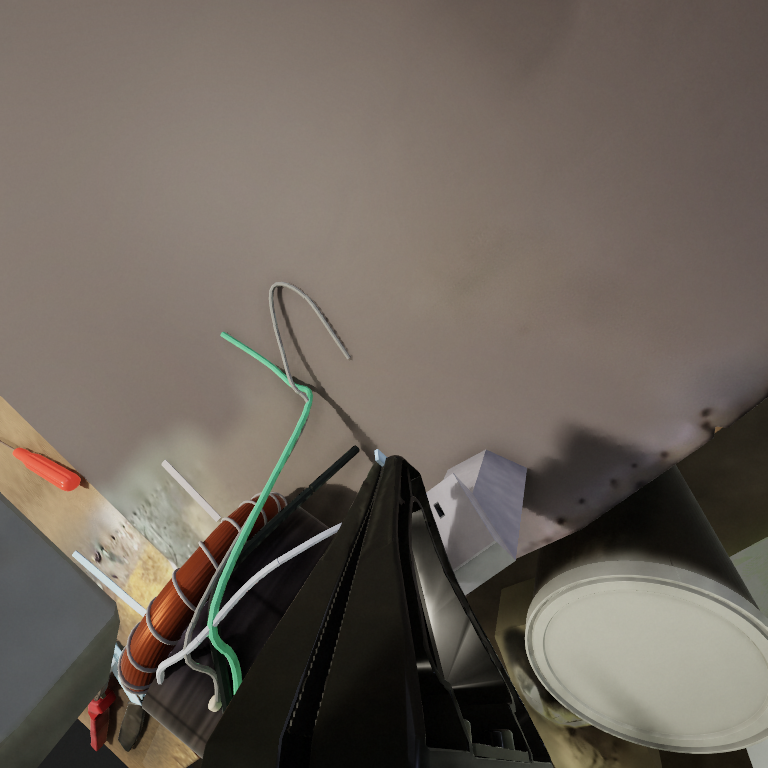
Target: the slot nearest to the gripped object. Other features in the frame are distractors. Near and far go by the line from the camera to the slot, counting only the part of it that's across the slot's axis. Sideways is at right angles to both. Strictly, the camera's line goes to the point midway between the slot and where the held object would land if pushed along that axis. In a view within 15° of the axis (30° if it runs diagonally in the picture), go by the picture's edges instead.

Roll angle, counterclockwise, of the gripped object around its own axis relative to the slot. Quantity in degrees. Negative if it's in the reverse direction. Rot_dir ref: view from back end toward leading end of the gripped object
-12
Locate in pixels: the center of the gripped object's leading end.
(426, 500)
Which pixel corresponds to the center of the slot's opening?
(439, 510)
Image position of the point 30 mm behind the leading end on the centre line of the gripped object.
(379, 456)
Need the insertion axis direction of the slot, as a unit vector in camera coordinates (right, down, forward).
[0.54, 0.60, 0.58]
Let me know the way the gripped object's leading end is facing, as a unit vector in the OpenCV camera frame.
[0.54, 0.60, 0.59]
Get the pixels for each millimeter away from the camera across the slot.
2.3
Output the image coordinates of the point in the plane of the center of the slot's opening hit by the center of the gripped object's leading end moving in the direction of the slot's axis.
(439, 511)
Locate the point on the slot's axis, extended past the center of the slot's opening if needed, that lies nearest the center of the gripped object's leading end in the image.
(426, 498)
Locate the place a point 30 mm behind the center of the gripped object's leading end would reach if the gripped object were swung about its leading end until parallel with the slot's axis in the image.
(378, 456)
